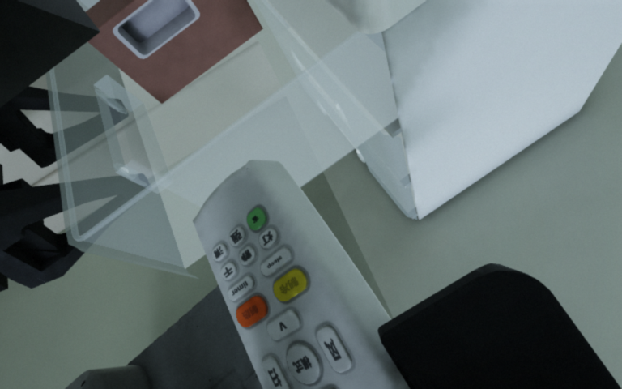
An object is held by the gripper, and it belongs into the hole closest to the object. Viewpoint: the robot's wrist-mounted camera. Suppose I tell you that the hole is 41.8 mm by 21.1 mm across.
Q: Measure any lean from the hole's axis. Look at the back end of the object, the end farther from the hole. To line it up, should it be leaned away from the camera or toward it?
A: Toward it

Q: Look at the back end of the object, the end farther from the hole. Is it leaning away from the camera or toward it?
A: Away

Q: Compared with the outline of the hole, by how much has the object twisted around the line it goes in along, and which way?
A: Anticlockwise, 24°.

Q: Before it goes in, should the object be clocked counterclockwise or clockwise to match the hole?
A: clockwise

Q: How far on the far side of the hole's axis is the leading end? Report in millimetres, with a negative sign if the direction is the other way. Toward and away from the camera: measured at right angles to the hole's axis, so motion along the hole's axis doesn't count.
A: -2

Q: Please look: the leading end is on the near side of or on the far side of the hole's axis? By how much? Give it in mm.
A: 2 mm to the near side

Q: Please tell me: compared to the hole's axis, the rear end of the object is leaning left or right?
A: Right
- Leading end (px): (233, 186)
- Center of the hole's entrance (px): (158, 22)
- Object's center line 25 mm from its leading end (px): (263, 242)
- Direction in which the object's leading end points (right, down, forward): [-0.50, -0.82, 0.27]
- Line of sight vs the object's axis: 66°
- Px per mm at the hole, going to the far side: 1.8
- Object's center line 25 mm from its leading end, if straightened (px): (258, 238)
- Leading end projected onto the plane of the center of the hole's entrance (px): (156, 19)
